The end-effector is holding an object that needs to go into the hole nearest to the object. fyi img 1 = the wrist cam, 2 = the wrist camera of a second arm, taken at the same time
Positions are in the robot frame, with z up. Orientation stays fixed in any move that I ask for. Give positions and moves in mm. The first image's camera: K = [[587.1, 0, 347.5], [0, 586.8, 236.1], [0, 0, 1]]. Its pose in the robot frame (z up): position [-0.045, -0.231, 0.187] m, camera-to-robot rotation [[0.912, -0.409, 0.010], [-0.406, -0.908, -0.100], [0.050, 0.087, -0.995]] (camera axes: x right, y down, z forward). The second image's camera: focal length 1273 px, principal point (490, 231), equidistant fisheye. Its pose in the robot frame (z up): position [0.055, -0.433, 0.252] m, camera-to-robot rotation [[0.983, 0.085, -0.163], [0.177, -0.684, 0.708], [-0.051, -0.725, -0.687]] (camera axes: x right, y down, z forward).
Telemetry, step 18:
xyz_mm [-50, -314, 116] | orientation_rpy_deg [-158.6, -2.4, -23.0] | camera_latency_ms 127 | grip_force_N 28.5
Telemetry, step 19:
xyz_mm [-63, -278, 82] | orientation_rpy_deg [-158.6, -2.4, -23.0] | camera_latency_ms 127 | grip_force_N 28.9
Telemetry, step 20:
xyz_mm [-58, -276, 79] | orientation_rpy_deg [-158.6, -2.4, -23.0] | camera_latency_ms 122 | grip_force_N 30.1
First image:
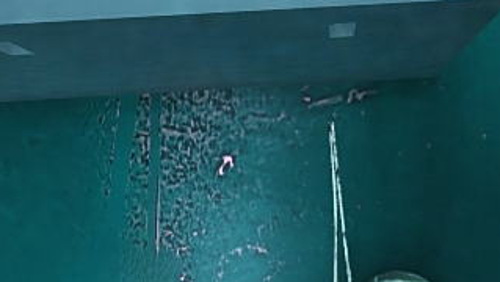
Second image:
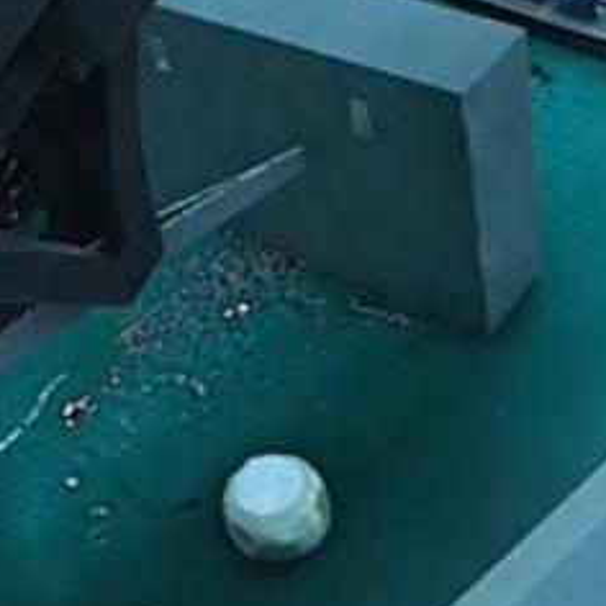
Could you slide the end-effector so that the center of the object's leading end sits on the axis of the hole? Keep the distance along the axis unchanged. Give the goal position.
[-55, -277, 79]
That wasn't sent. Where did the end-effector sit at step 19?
[-63, -278, 82]
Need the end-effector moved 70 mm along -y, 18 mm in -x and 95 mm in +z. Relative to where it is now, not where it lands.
[-18, -70, 95]
